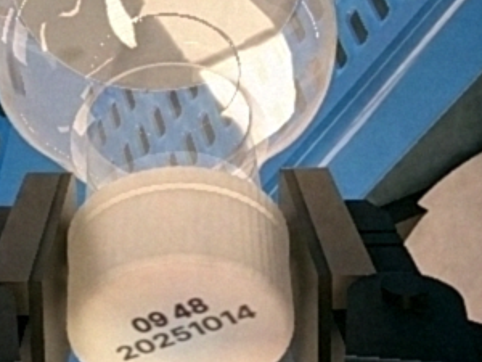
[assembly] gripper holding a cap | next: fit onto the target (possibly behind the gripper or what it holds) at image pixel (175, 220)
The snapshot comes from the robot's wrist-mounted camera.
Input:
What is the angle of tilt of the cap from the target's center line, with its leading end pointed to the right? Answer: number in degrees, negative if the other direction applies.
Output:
2
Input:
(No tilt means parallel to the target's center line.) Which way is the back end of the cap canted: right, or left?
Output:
It's canted left.
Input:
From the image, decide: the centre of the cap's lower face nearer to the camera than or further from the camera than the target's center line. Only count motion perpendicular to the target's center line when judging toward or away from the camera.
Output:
Further
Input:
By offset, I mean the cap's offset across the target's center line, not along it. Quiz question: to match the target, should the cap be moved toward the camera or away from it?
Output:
Toward it
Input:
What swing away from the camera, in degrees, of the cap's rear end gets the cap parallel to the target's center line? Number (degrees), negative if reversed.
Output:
-4
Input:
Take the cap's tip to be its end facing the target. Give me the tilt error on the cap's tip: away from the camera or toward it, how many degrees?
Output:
Toward the camera, 4°
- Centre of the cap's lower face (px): (177, 242)
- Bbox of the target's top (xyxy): [84, 150, 264, 284]
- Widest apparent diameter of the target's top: 180 px
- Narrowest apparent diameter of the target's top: 132 px
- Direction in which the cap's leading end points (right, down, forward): [-0.02, -0.57, 0.82]
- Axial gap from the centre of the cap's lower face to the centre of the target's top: 1.7 mm
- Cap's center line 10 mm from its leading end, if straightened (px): (182, 300)
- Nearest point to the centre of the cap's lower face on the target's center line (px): (176, 229)
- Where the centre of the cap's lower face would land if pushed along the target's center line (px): (177, 233)
